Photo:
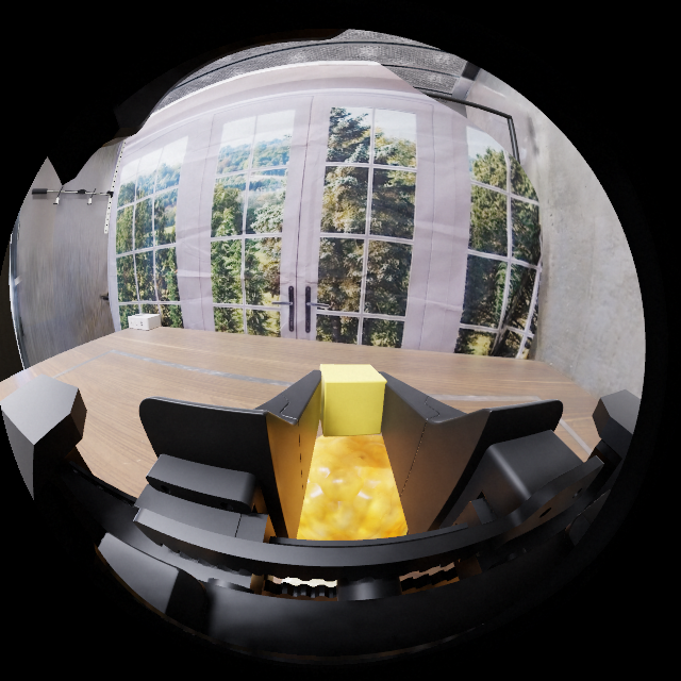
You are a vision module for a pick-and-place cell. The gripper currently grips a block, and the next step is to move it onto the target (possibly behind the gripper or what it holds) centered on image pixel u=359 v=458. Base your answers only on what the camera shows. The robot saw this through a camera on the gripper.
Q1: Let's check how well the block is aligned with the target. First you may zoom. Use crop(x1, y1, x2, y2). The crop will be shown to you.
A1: crop(290, 350, 460, 520)
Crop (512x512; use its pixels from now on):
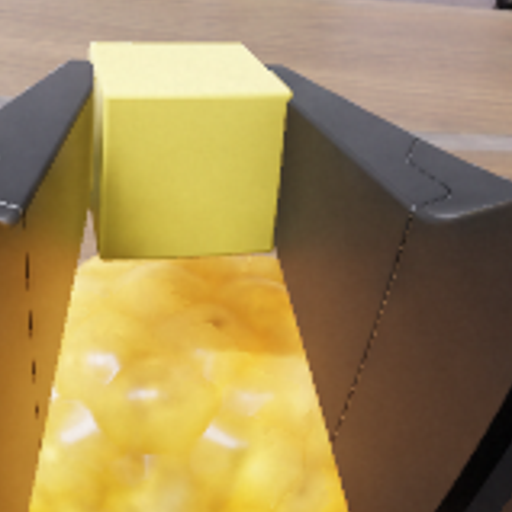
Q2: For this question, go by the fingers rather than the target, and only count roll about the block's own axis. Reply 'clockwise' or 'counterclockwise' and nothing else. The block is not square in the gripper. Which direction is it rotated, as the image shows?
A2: counterclockwise
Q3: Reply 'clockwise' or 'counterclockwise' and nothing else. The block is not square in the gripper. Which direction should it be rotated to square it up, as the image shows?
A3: clockwise
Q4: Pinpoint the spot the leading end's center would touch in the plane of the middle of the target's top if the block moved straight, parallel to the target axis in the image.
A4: (164, 307)
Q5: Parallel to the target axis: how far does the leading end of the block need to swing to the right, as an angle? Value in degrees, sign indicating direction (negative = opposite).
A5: -1
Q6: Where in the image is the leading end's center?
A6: (172, 218)
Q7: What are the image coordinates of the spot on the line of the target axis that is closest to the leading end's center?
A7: (220, 235)
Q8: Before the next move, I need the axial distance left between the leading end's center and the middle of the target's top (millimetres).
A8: 19.2 mm
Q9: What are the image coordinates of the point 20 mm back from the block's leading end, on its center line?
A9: (180, 95)
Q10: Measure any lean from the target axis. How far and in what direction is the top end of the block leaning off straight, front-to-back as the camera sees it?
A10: 7° away from the camera
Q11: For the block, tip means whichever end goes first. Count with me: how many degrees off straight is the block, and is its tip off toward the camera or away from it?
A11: 7 degrees, toward the camera.
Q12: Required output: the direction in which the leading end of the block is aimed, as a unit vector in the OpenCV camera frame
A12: [-0.05, 0.99, 0.16]
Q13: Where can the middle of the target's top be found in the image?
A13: (207, 325)
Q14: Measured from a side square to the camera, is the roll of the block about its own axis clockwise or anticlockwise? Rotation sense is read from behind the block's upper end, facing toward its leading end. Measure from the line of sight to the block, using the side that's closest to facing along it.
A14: anticlockwise
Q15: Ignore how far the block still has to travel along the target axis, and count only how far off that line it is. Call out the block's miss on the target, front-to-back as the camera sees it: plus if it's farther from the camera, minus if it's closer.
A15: +3.2 mm
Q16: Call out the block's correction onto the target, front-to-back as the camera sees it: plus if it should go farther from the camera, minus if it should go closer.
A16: -3.2 mm
